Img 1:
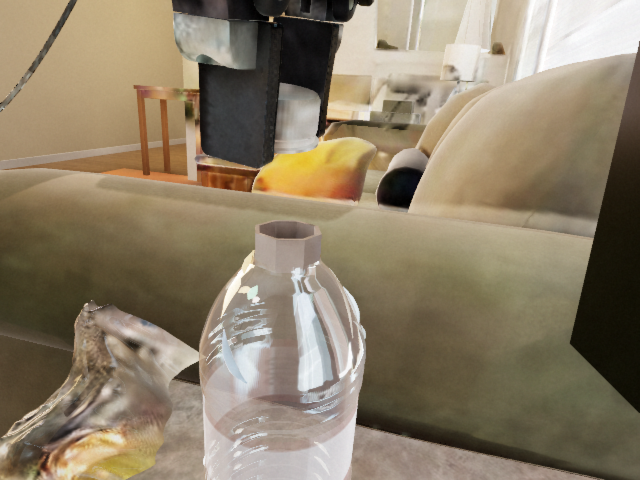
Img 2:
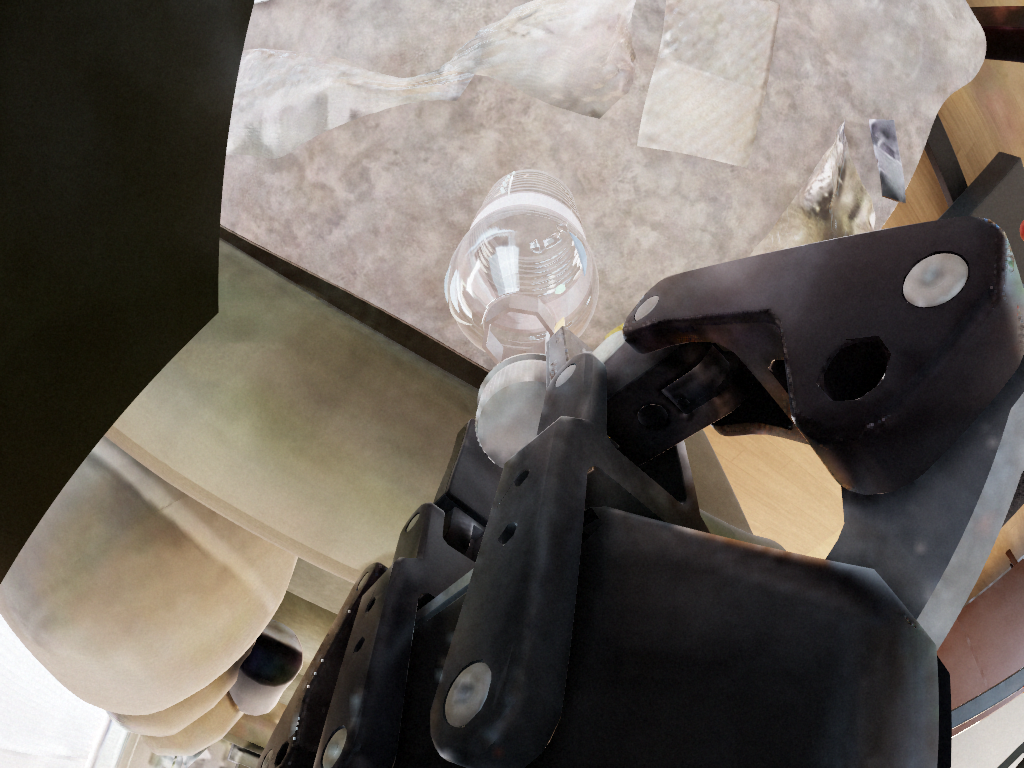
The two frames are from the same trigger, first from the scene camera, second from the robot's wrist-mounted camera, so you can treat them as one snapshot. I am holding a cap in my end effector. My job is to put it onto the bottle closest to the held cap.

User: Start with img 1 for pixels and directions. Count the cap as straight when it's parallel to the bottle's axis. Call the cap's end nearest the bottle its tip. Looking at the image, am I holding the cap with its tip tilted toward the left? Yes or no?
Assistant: Yes
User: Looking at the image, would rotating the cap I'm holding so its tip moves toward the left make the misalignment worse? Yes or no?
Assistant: Yes
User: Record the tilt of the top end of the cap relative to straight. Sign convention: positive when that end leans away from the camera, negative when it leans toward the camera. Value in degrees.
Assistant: -11°
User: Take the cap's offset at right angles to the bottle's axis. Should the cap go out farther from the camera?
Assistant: No
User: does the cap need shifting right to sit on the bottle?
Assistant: yes
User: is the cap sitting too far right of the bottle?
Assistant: no
